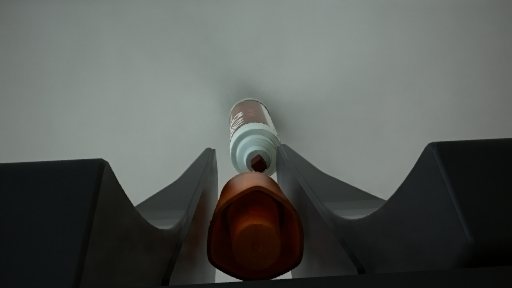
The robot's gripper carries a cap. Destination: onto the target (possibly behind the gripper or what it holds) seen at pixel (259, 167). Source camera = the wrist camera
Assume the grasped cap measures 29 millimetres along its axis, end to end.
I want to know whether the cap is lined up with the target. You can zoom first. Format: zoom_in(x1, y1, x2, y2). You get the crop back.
zoom_in(180, 130, 310, 260)
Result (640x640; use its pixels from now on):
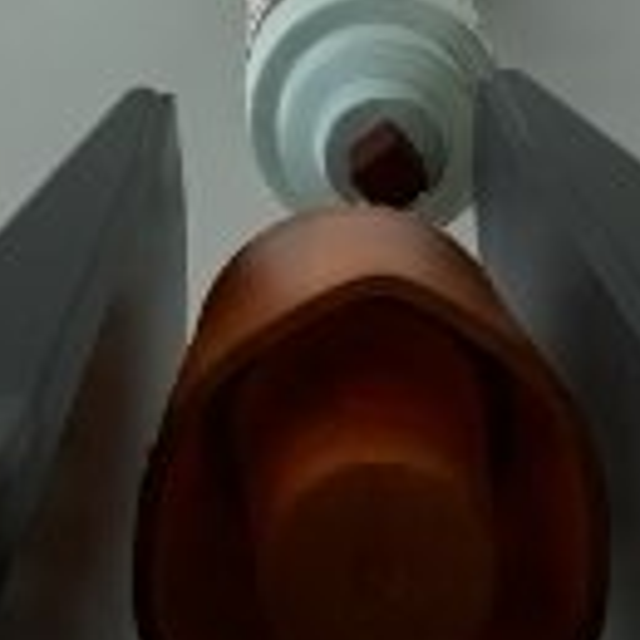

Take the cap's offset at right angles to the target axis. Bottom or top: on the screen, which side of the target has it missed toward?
bottom

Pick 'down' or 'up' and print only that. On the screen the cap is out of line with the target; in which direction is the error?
down
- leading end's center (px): [351, 357]
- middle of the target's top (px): [390, 183]
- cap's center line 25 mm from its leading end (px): [372, 540]
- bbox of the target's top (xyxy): [346, 139, 434, 226]
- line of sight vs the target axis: 13°
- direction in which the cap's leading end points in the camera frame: [-0.04, -0.18, 0.98]
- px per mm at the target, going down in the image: 16.8
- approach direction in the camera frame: [-0.04, -0.18, 0.98]
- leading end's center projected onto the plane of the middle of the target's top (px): [337, 218]
